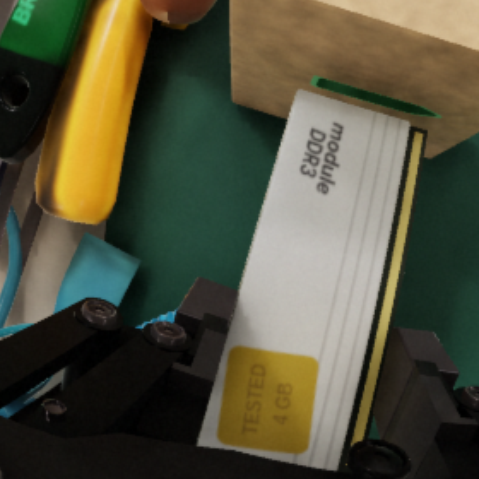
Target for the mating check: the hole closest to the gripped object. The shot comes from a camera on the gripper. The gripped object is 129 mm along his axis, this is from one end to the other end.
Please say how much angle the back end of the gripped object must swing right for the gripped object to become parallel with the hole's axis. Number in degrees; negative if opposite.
-1
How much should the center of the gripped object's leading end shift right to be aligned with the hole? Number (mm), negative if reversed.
2.8
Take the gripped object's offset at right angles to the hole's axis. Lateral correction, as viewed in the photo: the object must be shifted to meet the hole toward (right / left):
Right
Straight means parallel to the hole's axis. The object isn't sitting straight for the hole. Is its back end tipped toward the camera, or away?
Toward
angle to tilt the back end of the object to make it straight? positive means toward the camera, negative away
-7°
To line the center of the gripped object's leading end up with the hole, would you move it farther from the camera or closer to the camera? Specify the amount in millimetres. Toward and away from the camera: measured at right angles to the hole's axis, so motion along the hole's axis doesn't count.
13.1 mm farther
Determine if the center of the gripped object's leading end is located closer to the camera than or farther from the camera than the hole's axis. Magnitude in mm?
13.1 mm closer
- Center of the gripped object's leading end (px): [363, 112]
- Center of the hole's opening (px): [378, 99]
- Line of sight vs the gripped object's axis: 65°
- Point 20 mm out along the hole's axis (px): [360, 175]
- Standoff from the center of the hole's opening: 8.6 mm
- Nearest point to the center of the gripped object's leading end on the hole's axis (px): [370, 131]
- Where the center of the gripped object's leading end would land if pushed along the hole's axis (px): [371, 77]
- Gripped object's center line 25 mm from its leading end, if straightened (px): [336, 222]
